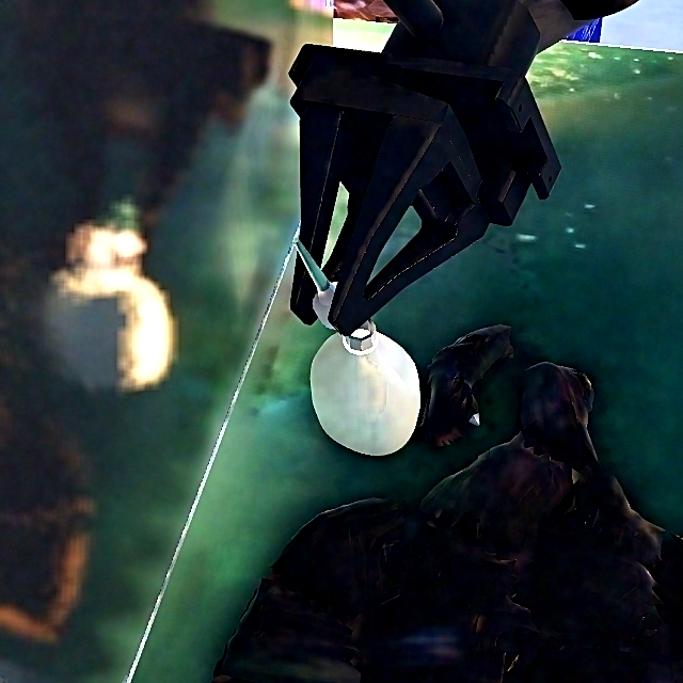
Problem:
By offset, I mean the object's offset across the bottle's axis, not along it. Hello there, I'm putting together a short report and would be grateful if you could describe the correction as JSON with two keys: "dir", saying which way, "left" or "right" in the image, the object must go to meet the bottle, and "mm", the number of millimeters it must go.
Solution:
{"dir": "right", "mm": 7.0}

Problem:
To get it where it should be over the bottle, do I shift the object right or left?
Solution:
right

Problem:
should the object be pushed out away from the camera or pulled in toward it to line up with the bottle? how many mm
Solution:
pulled in toward the camera, 5.1 mm

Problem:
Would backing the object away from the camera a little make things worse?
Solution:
Yes

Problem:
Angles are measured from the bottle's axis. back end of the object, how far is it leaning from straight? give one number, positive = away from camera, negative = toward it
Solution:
+2°

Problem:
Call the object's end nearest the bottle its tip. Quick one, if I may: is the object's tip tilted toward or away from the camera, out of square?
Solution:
Toward

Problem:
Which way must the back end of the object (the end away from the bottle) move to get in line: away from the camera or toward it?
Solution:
Toward it

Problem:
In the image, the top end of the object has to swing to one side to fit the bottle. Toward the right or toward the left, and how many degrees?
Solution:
Toward the right, 16°
